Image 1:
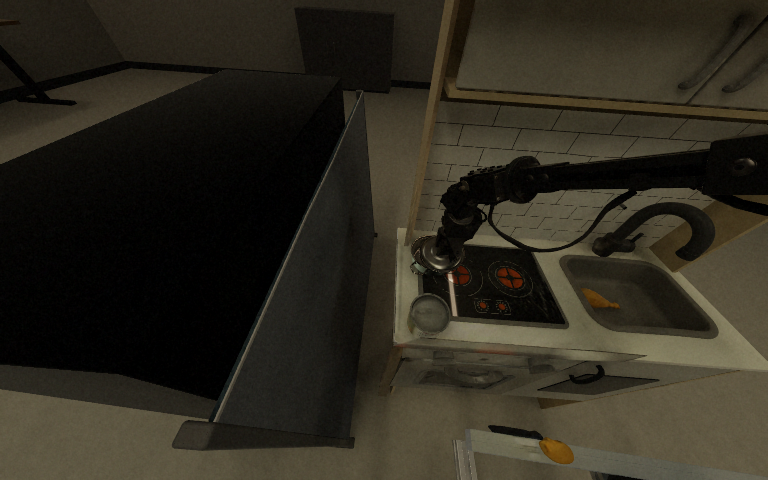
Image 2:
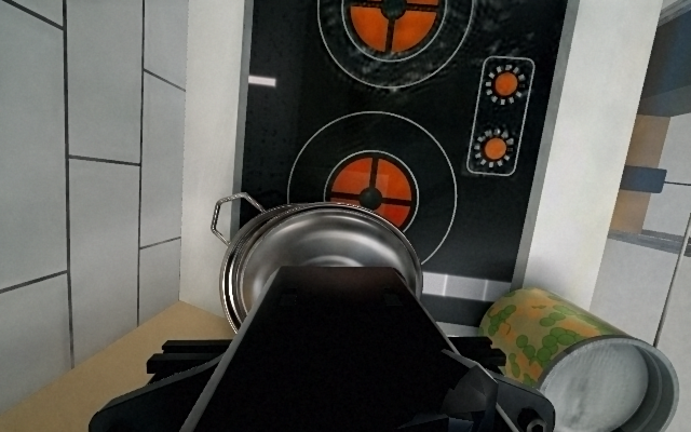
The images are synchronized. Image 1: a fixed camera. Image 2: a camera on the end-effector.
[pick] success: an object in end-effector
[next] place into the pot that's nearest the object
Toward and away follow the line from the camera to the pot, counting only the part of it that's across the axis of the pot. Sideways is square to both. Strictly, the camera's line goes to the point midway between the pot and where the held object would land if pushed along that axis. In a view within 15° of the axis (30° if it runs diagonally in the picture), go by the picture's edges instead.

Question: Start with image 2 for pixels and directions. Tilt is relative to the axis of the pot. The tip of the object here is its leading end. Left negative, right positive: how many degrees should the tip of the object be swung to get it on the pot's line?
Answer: 12°
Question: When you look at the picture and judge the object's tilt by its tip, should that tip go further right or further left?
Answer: The tip should go further right.
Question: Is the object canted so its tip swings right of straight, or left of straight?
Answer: Left
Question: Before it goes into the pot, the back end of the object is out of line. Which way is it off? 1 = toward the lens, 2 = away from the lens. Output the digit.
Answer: 2
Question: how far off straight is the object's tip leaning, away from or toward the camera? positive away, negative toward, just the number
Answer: -9°
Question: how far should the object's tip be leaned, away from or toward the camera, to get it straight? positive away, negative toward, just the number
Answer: +9°
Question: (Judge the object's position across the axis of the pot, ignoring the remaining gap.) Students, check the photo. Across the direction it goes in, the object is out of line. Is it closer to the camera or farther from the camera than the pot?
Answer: Closer
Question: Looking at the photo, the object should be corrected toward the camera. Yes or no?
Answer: No
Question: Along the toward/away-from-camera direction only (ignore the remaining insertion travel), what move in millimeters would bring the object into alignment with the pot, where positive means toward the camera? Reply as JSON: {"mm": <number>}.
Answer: {"mm": -14.8}
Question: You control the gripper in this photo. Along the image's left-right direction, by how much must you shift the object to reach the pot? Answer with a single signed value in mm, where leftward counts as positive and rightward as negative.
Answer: +12.2 mm
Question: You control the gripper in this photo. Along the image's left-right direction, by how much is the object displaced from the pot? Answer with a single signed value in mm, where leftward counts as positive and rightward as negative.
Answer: -12.2 mm
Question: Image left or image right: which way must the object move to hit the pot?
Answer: Image left
